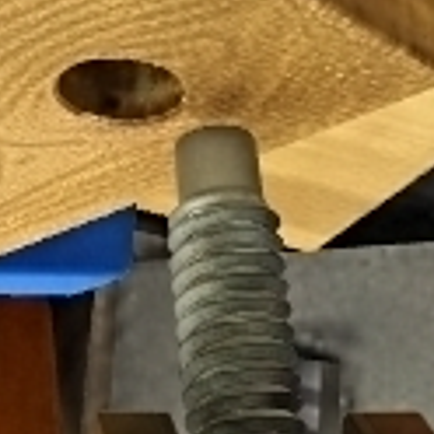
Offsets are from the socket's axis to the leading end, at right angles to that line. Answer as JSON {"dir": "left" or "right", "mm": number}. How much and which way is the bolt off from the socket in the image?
{"dir": "right", "mm": 10}

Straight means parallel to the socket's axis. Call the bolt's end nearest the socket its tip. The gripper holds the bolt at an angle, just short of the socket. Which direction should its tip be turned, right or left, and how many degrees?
Right, 8 degrees

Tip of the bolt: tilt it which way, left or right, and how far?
8° to the right

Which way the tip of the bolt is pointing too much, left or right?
It points too much to the left.
